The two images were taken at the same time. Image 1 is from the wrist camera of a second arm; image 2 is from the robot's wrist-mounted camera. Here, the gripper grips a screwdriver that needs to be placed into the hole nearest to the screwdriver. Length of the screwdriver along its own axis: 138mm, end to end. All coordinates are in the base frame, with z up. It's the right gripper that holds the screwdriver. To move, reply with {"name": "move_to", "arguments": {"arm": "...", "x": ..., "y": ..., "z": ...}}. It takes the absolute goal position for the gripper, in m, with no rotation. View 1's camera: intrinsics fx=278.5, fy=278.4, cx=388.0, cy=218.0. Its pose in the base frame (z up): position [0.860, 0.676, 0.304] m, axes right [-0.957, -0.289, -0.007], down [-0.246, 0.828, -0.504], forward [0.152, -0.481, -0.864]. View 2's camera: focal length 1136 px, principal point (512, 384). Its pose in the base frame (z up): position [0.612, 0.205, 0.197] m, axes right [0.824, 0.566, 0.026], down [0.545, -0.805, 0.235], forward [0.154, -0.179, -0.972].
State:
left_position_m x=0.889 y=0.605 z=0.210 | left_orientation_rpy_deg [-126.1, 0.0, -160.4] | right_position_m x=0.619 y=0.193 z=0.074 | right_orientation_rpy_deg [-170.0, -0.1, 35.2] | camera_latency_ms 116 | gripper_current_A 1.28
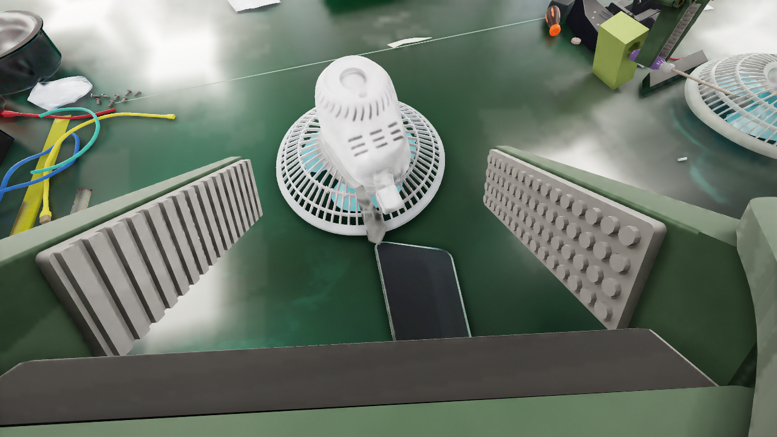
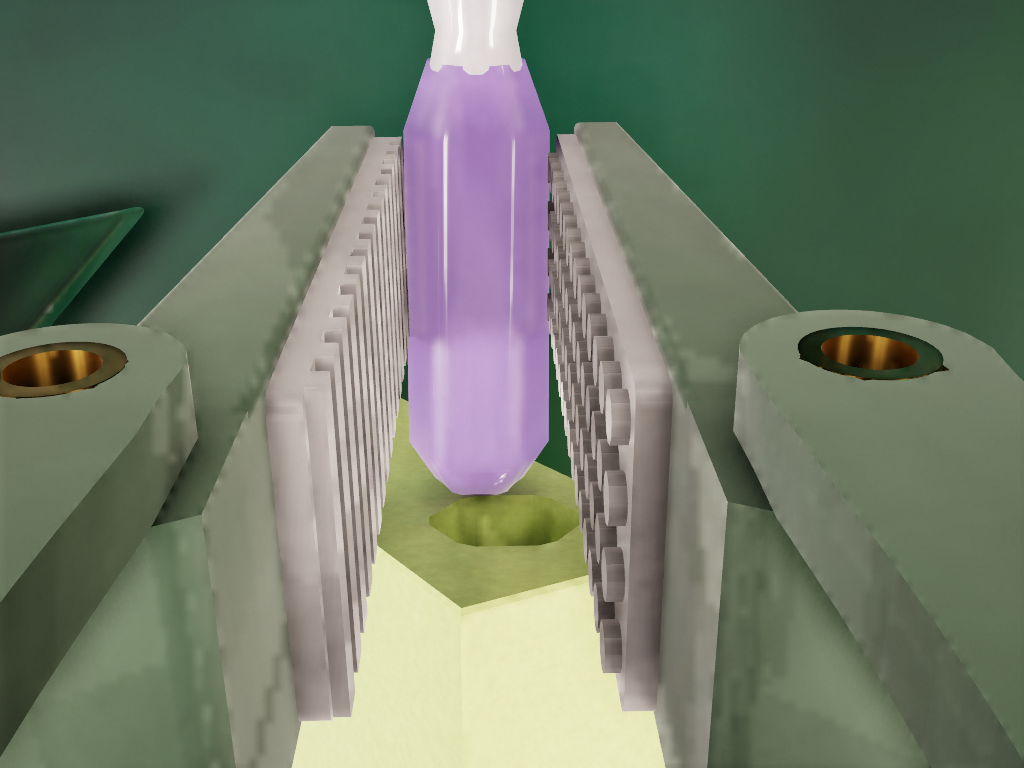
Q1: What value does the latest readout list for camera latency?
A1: 116 ms
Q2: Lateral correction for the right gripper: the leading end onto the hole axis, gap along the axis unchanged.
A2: {"name": "move_to", "arguments": {"arm": "right", "x": 0.621, "y": 0.195, "z": 0.082}}
